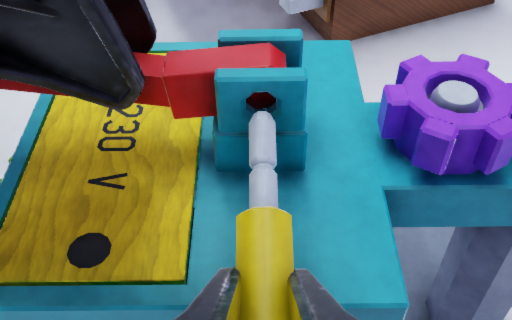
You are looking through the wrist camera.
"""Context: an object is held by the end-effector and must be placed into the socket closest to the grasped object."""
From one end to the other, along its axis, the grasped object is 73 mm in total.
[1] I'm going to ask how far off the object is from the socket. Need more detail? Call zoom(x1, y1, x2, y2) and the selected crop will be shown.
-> zoom(180, 80, 340, 240)
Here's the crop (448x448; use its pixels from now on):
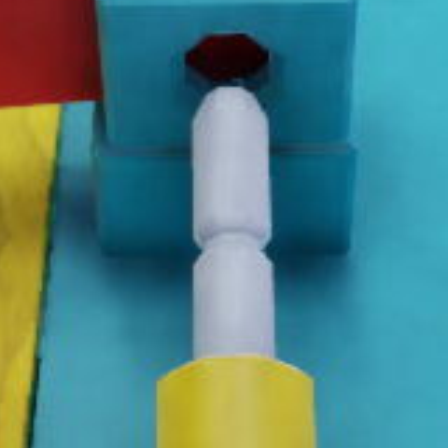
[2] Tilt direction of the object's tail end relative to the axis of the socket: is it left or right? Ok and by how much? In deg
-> right, 1°
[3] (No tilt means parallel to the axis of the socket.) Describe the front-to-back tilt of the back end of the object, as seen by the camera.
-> Leaning away from the camera
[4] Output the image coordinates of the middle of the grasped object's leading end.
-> (229, 97)
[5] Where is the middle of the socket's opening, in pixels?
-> (227, 75)
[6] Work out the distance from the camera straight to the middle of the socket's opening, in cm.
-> 16.9 cm
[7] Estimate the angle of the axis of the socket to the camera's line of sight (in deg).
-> 40°
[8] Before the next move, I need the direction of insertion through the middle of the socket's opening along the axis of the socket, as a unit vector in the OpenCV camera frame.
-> [0.01, -0.72, 0.70]
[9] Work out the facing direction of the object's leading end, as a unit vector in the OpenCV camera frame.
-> [-0.01, -0.88, 0.48]
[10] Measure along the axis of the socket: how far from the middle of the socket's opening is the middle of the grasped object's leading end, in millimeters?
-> 4 mm
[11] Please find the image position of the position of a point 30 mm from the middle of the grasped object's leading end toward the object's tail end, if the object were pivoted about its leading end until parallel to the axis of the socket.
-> (228, 303)
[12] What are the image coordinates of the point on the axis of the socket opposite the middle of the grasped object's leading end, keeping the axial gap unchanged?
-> (227, 96)
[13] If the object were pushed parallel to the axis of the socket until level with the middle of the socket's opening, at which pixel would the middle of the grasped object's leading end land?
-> (229, 76)
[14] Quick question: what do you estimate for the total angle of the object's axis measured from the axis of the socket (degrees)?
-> 16°
